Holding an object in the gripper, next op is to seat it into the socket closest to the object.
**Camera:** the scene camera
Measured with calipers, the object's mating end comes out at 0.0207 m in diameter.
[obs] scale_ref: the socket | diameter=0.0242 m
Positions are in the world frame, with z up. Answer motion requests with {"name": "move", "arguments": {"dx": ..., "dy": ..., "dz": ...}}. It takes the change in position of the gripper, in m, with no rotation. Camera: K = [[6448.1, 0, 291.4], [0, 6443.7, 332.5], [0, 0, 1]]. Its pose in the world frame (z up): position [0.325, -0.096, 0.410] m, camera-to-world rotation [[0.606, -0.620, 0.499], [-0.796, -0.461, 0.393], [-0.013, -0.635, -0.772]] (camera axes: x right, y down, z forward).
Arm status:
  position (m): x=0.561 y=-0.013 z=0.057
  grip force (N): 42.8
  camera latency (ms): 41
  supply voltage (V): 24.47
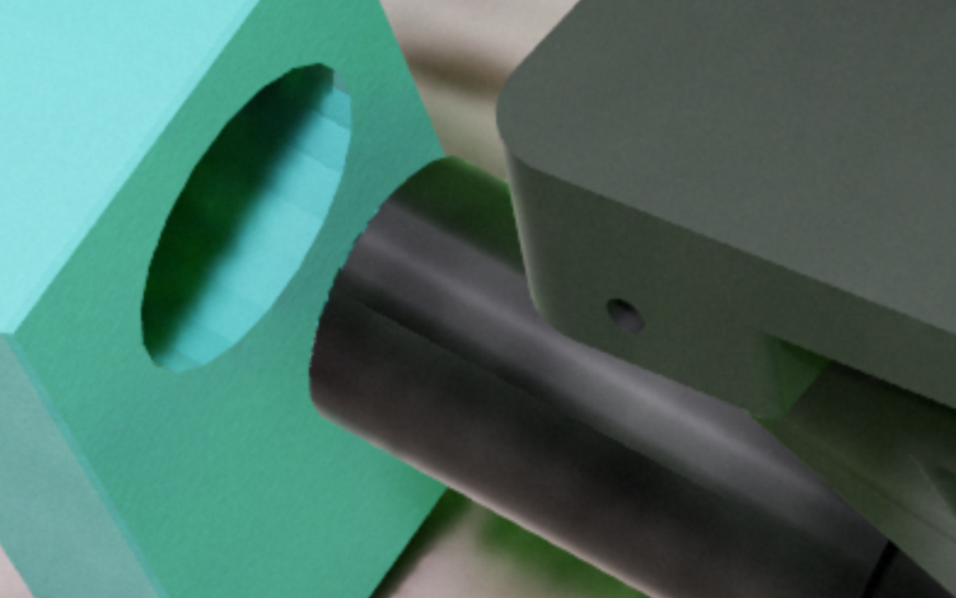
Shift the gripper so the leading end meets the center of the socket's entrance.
{"name": "move", "arguments": {"dx": -0.005, "dy": 0.009, "dz": 0.005}}
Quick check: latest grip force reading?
42.8 N
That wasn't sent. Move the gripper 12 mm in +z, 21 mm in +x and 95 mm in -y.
{"name": "move", "arguments": {"dx": 0.021, "dy": -0.095, "dz": 0.012}}
